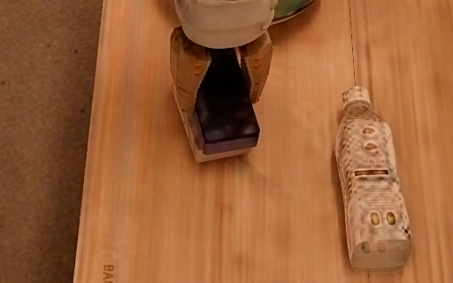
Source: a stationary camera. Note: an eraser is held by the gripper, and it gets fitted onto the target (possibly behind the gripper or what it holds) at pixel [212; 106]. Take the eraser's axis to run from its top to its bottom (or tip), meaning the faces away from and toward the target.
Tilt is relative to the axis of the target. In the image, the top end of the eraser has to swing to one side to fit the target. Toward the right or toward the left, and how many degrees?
Toward the left, 2°
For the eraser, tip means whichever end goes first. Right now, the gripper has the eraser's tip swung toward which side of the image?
Left
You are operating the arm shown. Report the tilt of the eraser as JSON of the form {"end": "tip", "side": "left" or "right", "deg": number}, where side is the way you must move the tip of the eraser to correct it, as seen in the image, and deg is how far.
{"end": "tip", "side": "right", "deg": 2}
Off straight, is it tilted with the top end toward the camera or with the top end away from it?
Top toward
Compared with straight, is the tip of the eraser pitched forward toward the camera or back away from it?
The tip is pitched back away from the camera.
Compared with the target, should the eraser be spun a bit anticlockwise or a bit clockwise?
anticlockwise
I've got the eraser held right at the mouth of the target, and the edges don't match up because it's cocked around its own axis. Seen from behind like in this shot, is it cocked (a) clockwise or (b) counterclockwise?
a
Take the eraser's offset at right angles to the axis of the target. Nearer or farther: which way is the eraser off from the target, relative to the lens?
Nearer
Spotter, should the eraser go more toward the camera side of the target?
No
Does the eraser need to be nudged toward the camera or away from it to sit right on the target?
Away from it
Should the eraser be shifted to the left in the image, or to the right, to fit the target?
It should be shifted to the left.
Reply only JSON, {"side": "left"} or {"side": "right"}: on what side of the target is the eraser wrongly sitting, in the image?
{"side": "right"}
